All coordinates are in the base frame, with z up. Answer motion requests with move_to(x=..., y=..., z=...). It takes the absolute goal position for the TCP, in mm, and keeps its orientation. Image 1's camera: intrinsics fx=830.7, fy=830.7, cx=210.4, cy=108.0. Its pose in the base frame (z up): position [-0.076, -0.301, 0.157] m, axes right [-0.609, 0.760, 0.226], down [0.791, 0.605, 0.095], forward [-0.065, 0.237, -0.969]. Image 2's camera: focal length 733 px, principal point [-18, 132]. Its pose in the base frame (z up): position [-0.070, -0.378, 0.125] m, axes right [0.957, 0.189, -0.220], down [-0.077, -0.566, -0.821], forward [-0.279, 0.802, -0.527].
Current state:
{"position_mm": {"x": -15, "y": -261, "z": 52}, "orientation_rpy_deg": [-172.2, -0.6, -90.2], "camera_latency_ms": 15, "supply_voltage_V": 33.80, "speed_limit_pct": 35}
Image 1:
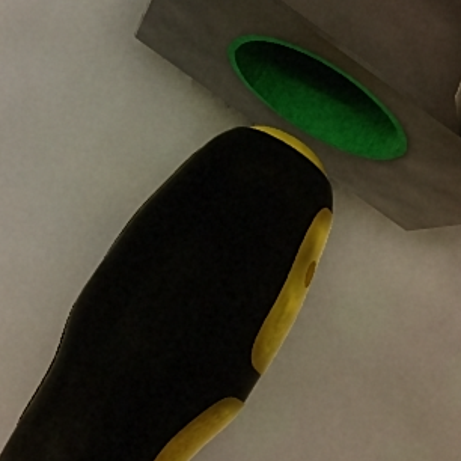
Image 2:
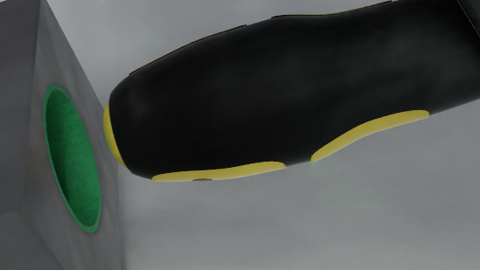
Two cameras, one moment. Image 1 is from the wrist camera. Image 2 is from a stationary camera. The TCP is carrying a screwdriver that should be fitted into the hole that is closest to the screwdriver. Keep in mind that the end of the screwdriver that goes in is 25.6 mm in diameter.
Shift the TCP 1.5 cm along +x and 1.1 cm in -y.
move_to(x=0, y=-272, z=52)

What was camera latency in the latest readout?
15 ms

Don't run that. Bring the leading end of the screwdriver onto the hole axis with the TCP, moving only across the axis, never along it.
move_to(x=-14, y=-261, z=49)
